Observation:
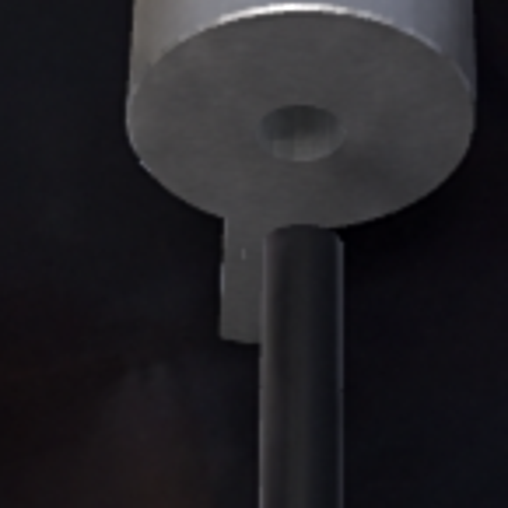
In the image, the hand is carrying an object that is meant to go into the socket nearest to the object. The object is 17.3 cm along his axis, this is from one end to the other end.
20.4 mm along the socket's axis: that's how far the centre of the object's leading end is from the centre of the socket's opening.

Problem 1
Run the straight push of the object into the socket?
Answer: No. Tilt the object's tail end 4.9° closer to the camera, pivoting on its leading end. Then guide it straight in.
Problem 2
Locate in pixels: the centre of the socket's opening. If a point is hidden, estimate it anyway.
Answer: (299, 134)
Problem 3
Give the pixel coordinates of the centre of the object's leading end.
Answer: (301, 242)
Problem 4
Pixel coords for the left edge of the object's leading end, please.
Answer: (262, 242)
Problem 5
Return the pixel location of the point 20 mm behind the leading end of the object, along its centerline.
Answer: (300, 360)
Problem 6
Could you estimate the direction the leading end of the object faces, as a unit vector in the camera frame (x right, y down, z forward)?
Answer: [0.02, -0.97, 0.23]
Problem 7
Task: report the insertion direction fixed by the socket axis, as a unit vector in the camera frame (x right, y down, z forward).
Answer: [0.03, -0.95, 0.31]
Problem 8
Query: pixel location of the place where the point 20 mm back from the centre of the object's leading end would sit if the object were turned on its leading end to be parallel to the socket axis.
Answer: (299, 356)
